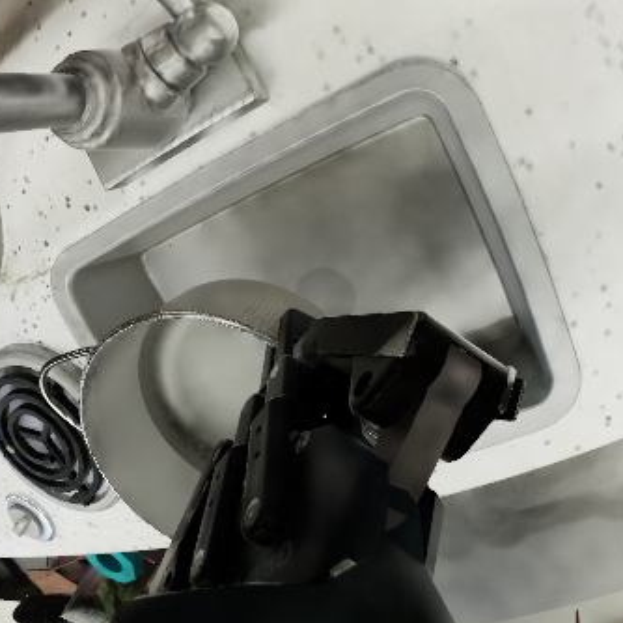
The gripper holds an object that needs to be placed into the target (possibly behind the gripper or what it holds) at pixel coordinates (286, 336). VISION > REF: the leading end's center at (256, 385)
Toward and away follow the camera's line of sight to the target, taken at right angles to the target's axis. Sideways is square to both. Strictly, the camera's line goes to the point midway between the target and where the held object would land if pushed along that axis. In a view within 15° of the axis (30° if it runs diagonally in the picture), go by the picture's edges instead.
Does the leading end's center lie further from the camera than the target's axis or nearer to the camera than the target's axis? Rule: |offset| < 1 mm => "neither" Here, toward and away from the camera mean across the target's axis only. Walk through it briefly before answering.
Leading end at (256, 385), target at (286, 336)
Gap along the axis ≈ 8.9 mm
Pushed straight in, it lands at (262, 376)
Its miss has a component of 46.4 px further from the camera
Scale that way ≈ 1.68 px/mm
Offset = 46.4 / 1.68 = 27.6 mm
Final answer: Further
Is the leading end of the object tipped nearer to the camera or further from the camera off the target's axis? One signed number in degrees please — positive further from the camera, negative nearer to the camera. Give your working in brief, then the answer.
If it were straight, the object would be seen about 36° from end-on
It's seen about 36° from end-on
Its rear end leans 36 - 36 = 0°
Final answer: 0
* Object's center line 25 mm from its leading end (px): (239, 411)
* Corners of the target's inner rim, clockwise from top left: (58, 277), (432, 78), (559, 398), (192, 498)
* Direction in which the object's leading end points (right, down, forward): [0.25, -0.33, 0.91]
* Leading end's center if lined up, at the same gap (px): (281, 344)
